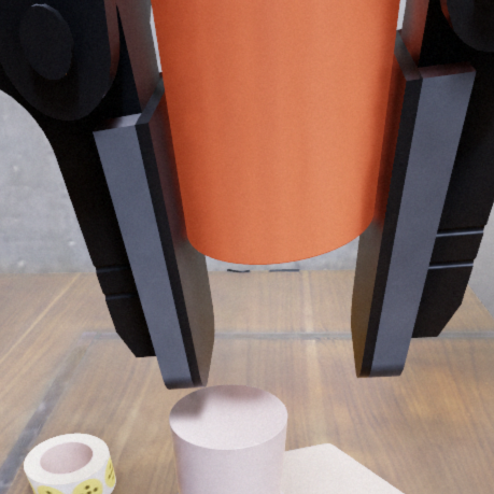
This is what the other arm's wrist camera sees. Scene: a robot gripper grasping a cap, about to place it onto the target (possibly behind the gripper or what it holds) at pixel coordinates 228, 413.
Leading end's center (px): [277, 219]
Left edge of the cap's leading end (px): [187, 230]
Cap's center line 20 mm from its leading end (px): [274, 13]
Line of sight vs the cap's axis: 69°
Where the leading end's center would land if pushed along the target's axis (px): [267, 415]
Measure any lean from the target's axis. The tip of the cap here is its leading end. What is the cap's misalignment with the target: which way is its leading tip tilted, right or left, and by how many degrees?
Right, 5 degrees
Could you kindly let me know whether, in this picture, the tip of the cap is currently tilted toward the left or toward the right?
The tip is tilted toward the right.
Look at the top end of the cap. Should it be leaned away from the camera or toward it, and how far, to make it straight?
Away from the camera, 8 degrees
